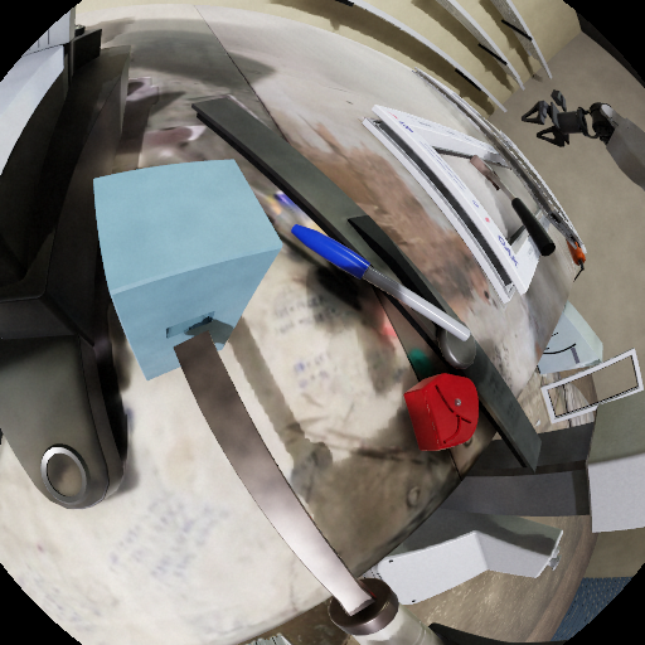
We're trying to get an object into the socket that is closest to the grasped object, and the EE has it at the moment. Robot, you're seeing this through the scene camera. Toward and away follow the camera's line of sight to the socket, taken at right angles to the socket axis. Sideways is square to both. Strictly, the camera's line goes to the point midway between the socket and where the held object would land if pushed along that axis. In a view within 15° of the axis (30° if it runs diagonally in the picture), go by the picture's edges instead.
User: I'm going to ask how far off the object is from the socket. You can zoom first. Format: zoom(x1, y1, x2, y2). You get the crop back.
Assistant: zoom(60, 290, 240, 470)
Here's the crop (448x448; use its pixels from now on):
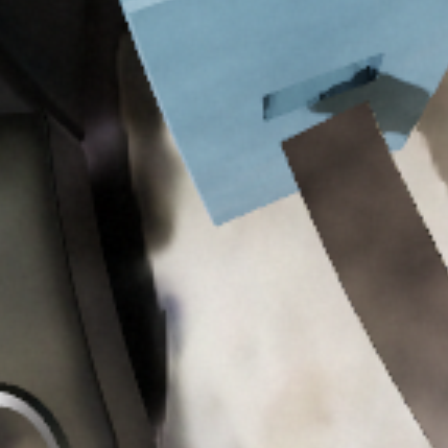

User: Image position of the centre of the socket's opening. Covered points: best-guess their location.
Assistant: (322, 87)

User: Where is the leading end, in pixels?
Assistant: (323, 121)

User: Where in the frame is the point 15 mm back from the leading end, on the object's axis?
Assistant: (386, 259)

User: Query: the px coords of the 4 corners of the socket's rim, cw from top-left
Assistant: (262, 95), (385, 51), (375, 80), (263, 122)

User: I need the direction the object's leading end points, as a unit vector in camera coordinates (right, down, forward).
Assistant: [-0.48, -0.87, 0.13]

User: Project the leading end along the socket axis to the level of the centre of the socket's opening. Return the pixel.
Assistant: (304, 75)

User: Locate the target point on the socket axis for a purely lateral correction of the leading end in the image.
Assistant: (341, 130)

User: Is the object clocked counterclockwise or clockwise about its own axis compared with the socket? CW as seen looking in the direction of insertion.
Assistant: counterclockwise

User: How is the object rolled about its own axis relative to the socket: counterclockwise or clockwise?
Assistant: counterclockwise

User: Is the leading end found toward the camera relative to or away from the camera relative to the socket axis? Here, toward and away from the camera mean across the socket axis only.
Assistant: toward

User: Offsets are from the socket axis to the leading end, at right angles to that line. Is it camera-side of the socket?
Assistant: Yes.
